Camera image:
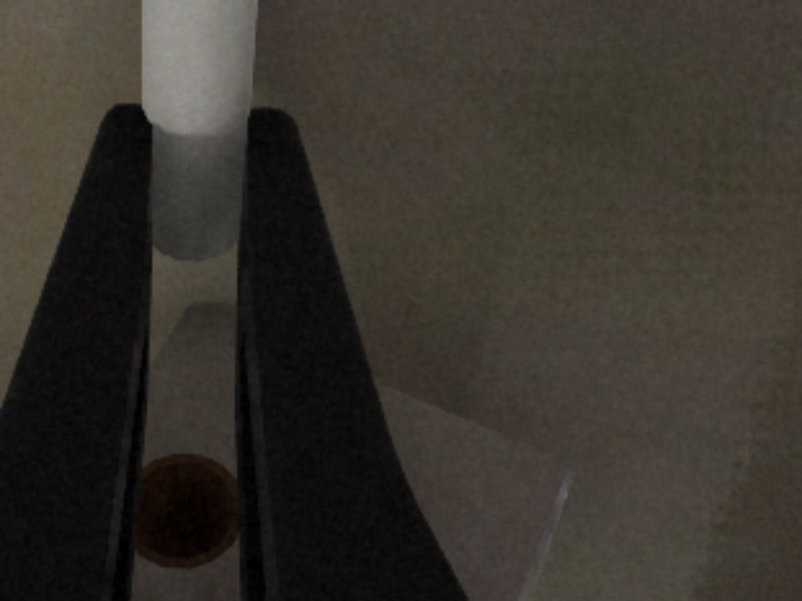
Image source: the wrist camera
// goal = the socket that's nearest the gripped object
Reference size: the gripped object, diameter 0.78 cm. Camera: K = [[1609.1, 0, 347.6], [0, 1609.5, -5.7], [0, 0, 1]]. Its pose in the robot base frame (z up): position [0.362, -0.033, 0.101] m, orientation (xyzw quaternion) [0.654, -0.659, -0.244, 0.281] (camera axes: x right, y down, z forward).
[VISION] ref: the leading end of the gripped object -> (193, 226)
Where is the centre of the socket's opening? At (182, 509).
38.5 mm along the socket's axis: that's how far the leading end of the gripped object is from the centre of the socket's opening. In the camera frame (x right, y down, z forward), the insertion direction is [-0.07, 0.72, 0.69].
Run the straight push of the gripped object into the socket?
No. Move the gripped object 0.7 mm to the left and 3.2 mm nearer to the camera. Then slide it straight in.
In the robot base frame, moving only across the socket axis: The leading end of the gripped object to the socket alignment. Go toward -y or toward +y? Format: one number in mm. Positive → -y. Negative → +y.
-0.7
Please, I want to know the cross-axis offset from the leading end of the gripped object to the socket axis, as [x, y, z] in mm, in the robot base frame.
[0.0, 0.7, 3.2]
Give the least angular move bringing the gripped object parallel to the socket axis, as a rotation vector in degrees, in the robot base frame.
[0, 0, 1]
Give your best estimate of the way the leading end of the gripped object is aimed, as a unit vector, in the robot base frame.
[-1.00, 0.07, 0.00]
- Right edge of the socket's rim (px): (235, 508)
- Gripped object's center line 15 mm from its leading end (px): (197, 98)
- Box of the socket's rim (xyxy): [129, 462, 234, 558]
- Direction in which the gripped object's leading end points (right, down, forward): [-0.08, 0.72, 0.69]
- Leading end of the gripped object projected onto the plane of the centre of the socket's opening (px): (190, 478)
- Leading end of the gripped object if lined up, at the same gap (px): (183, 259)
